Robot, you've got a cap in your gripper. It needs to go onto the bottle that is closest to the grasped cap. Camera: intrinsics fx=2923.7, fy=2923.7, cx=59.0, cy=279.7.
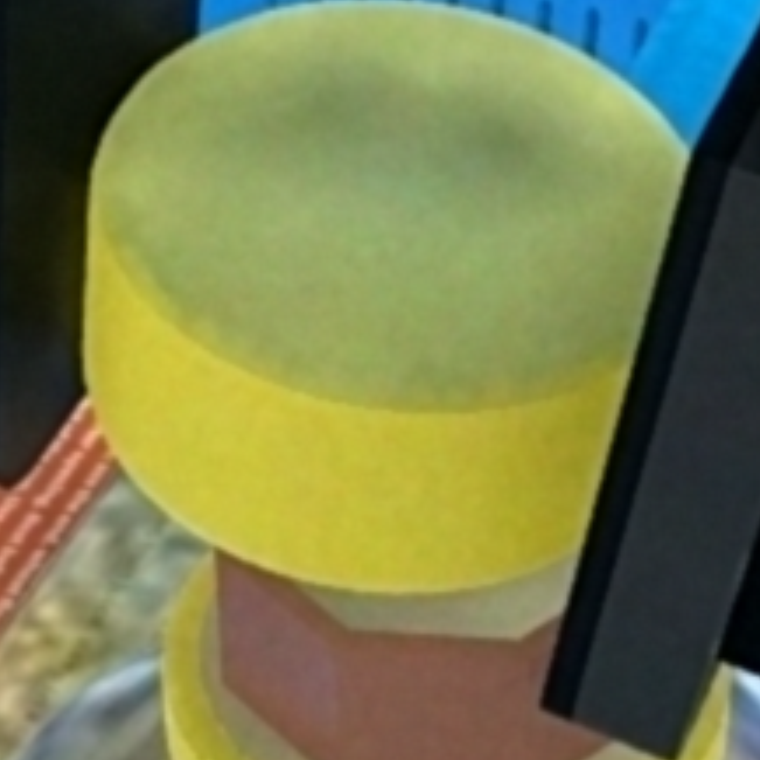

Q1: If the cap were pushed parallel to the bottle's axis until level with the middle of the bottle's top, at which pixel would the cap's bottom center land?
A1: (374, 466)

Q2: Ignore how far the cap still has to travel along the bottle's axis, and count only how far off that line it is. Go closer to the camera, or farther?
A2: Closer.

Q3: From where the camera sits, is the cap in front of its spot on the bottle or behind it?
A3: behind

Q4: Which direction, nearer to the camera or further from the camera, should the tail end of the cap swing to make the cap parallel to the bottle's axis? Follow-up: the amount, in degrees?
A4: further, 5 deg

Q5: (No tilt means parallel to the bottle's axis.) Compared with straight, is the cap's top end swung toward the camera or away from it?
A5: The top end is swung toward the camera.

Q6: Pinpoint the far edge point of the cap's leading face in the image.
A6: (379, 188)

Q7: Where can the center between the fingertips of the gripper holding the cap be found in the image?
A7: (354, 392)

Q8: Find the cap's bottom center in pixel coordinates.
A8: (374, 382)

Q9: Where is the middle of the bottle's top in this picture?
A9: (445, 495)

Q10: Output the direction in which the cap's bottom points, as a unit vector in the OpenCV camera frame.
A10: [-0.02, 0.72, 0.69]

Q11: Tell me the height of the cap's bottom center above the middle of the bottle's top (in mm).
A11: 5.7 mm

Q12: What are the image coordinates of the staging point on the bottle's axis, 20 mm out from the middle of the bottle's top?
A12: (448, 179)

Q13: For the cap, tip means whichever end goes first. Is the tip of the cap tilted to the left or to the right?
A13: The tip is tilted to the left.

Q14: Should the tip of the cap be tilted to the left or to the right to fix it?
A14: The tip should be tilted to the right.

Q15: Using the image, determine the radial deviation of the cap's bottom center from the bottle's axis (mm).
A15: 4.2 mm

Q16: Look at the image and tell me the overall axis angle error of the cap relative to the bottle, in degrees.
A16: 8 deg
